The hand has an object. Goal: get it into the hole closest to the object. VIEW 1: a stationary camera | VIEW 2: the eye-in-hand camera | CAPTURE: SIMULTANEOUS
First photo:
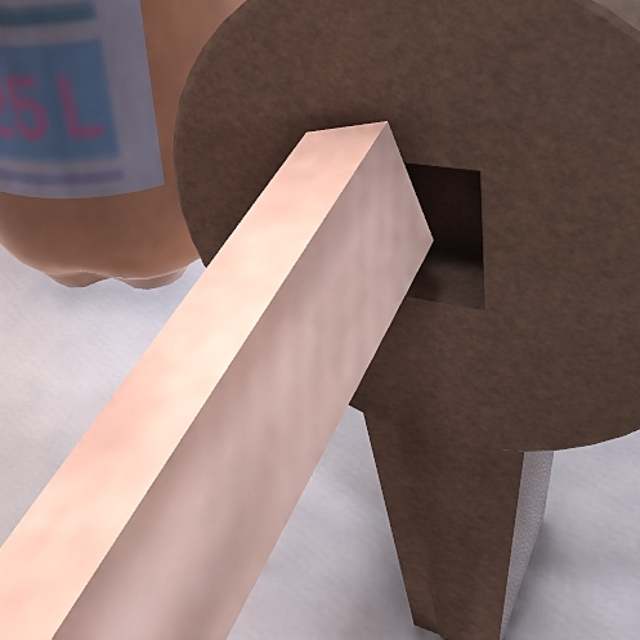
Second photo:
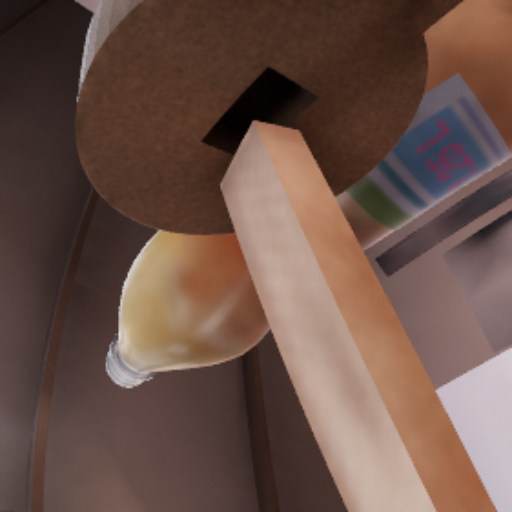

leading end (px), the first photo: [370, 186]
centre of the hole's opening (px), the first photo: [425, 235]
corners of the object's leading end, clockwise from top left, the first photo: [306, 132], [387, 121], [433, 240], [354, 245]
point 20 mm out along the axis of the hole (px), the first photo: [372, 325]
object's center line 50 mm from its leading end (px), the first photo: [196, 466]
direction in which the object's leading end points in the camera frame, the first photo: [0.48, -0.60, 0.65]
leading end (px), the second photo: [258, 157]
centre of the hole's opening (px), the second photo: [259, 117]
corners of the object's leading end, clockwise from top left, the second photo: [253, 120], [299, 130], [262, 190], [219, 185]
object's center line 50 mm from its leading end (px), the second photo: [331, 324]
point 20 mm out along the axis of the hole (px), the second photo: [279, 174]
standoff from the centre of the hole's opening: 1.9 mm
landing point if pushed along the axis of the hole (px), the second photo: [256, 152]
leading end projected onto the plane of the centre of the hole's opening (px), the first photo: [375, 179]
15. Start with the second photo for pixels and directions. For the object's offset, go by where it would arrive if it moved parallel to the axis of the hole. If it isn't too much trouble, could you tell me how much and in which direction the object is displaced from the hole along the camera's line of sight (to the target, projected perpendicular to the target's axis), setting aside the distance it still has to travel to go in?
10.0 mm away from the camera
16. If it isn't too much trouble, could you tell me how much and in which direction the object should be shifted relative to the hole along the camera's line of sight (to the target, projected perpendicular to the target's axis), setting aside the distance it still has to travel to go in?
10.0 mm toward the camera
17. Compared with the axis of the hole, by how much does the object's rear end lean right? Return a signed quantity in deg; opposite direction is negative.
+3
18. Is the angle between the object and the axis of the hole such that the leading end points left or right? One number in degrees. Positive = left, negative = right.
+3
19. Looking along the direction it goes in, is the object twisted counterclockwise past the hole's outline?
Yes.
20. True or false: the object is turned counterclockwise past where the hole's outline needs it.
True
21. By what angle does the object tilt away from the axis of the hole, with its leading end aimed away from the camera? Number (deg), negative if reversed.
+2
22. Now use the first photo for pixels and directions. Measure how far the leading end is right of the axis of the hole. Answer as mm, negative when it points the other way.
-9.7
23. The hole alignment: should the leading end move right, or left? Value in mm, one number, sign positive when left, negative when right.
-9.7
